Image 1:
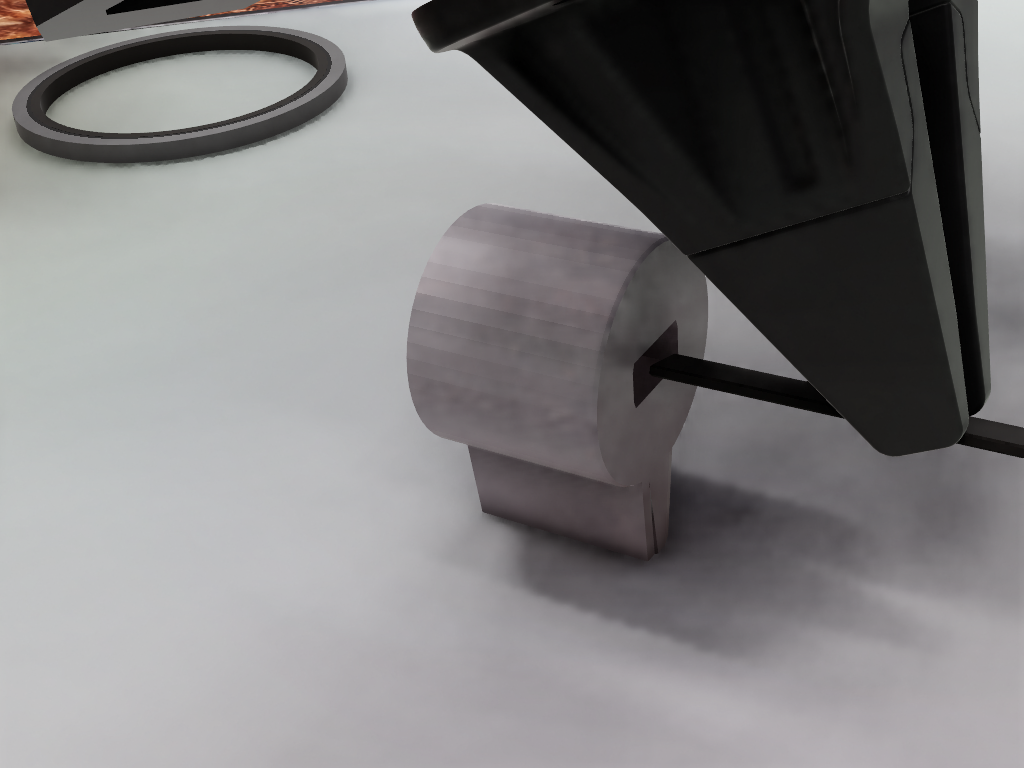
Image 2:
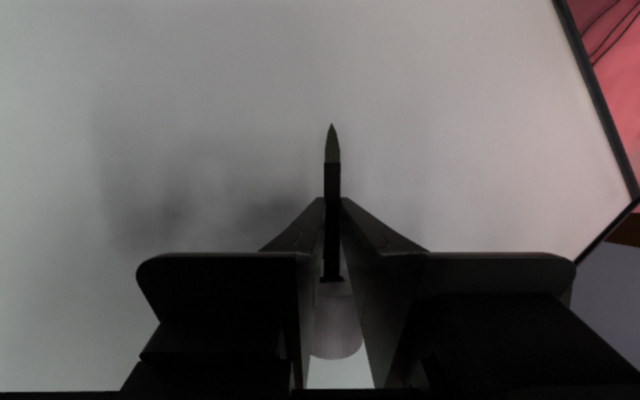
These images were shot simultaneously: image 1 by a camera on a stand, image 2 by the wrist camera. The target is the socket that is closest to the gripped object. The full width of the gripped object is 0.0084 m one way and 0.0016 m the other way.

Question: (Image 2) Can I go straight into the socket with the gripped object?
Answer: No. Turn the gripped object 18 degrees anticlockwise, as seen from its tail end. Then guide it straight in.
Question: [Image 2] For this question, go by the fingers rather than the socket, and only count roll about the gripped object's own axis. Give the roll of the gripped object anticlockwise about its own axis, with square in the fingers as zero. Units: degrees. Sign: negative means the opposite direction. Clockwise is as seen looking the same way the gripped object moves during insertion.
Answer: -6
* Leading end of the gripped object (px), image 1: x=661, y=364
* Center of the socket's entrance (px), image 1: x=656, y=363
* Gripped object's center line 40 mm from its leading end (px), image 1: x=952, y=427
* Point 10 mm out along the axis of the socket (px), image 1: x=722, y=378
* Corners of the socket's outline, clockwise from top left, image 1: x=677, y=318, x=678, y=361, x=634, y=410, x=632, y=365
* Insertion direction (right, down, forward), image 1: [-0.86, -0.21, 0.47]
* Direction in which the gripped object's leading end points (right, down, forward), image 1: [-0.87, -0.21, 0.45]
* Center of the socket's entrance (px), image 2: x=331, y=279
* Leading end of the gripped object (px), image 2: x=331, y=277
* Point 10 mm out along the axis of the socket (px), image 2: x=331, y=260
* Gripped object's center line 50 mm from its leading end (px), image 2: x=332, y=182
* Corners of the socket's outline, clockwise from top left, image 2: x=316, y=277, x=341, y=275, x=346, y=281, x=319, y=283
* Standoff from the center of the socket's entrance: 1 mm
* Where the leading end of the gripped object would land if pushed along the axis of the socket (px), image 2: x=331, y=279
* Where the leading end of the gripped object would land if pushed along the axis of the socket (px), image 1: x=655, y=362
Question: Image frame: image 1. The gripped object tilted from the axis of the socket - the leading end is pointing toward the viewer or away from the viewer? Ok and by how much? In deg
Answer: Toward, 1 degree
